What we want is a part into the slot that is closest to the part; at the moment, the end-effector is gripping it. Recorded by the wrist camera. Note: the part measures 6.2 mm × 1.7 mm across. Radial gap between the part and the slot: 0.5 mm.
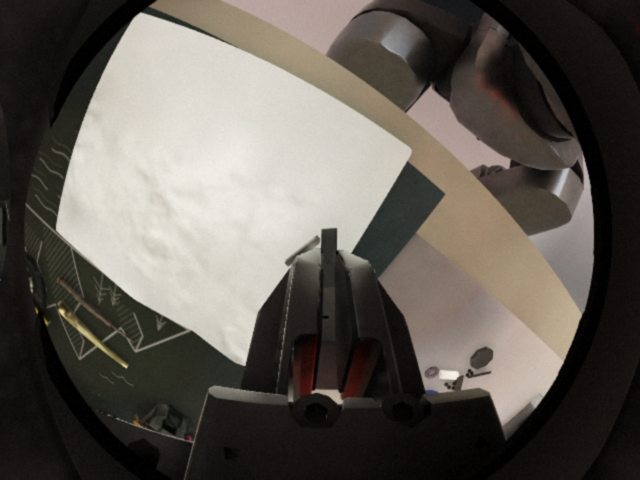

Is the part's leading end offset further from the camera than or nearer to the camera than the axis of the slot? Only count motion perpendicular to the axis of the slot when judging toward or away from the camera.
Nearer
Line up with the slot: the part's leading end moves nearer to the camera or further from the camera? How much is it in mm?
9.4 mm further
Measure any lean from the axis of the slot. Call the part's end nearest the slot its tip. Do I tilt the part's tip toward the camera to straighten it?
No.
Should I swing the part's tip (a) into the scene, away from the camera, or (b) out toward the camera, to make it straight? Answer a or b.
a
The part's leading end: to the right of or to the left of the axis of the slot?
Right
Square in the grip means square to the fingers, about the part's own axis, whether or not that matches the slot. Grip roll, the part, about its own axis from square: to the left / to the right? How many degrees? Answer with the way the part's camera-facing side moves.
Unclear from this view: somewhere between 17° left and 13° right. A closer look or another angle would help.
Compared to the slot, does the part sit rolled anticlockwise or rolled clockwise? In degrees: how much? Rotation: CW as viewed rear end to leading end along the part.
Unclear from this view: probably between 4° anticlockwise and 34° anticlockwise. A closer look or another angle would help.
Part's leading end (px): (328, 287)
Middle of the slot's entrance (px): (321, 317)
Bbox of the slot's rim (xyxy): [313, 315, 328, 318]
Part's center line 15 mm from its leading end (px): (328, 250)
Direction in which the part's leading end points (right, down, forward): [0.01, 0.98, 0.21]
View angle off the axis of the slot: 57°
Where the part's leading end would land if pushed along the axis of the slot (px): (326, 329)
